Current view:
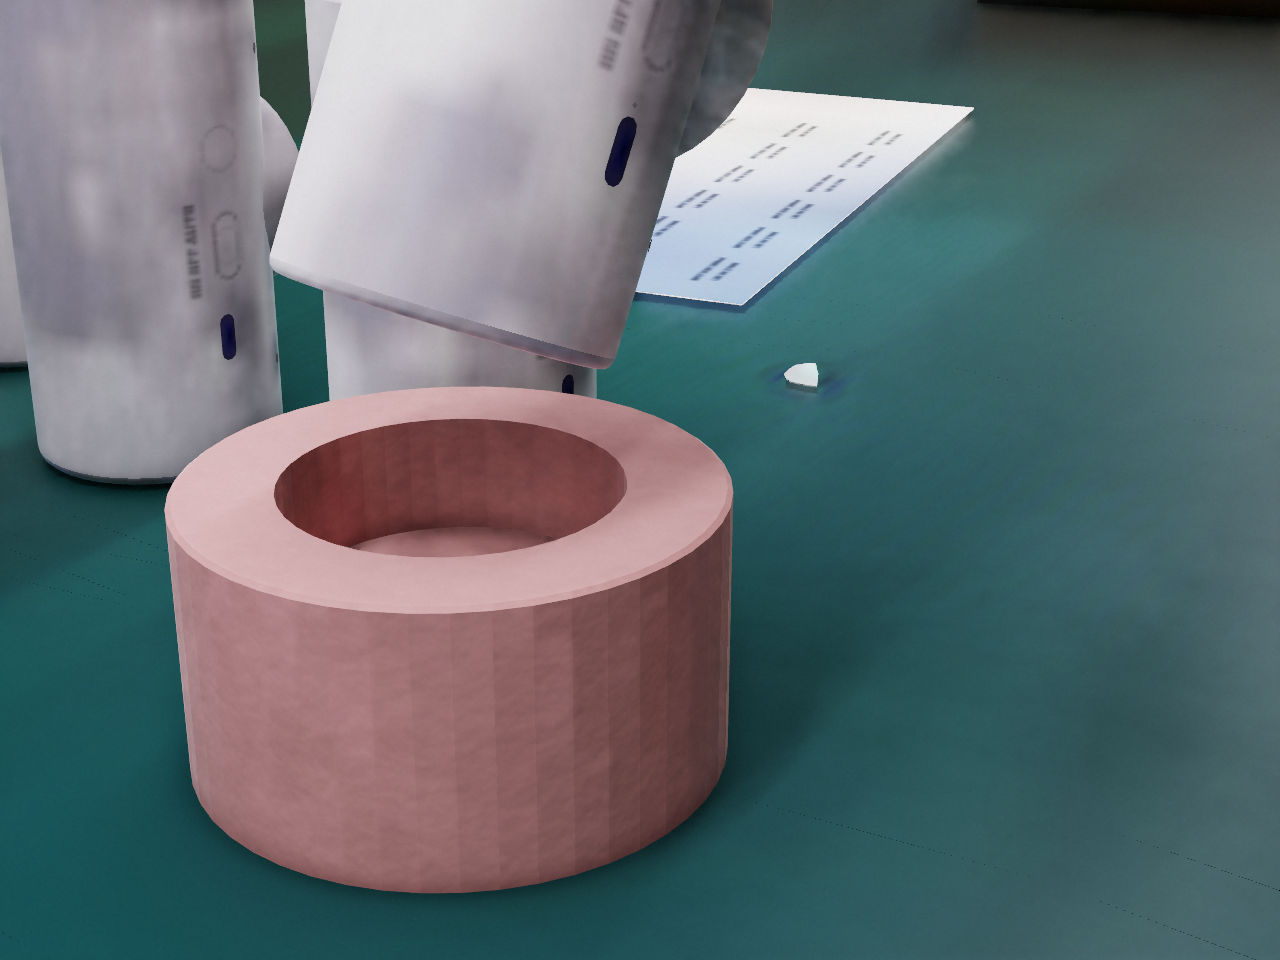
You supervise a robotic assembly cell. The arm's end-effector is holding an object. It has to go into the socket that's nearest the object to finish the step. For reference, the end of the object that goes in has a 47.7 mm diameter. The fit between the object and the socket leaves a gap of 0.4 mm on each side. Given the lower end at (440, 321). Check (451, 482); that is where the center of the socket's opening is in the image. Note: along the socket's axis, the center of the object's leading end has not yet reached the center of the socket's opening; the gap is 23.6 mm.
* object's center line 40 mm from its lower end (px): (525, 31)
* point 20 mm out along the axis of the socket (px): (446, 346)
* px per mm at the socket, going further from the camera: 2.8
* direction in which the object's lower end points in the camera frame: [-0.29, 0.95, 0.08]
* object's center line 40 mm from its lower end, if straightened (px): (428, 19)
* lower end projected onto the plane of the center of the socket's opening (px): (446, 483)

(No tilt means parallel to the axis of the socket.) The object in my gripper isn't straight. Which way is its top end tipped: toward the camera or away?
Away from the camera.

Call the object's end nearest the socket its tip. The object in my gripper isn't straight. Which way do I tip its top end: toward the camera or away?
Toward the camera.

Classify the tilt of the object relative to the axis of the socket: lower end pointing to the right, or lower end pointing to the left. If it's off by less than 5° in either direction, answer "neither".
left

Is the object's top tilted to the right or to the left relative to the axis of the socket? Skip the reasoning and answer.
right

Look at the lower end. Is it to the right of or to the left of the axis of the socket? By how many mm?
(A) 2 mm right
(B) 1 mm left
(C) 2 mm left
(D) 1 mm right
B

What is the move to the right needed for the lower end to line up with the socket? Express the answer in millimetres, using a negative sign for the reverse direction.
1
